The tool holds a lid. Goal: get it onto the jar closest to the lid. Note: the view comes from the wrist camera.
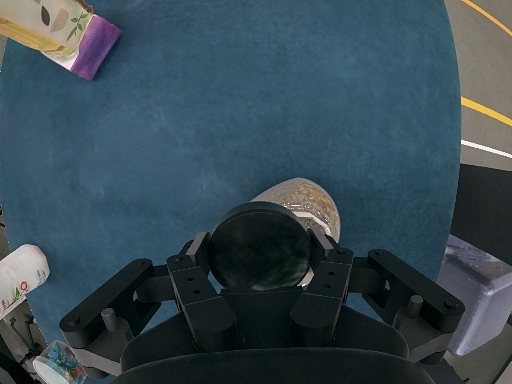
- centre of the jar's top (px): (297, 254)
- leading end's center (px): (259, 247)
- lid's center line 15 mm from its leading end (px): (260, 260)
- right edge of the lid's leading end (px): (306, 233)
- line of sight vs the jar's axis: 28.0°
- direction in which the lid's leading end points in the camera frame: [-0.01, -0.28, 0.96]
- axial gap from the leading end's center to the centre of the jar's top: 10 mm
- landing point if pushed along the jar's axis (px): (258, 241)
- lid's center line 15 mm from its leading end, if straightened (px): (260, 258)

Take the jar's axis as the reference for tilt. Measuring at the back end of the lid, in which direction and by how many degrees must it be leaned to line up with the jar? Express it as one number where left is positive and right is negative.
-3.0°

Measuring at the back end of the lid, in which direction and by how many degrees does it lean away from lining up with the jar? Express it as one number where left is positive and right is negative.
+3.0°

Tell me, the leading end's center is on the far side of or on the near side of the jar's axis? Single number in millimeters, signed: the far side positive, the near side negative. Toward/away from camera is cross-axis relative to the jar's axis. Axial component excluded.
-18
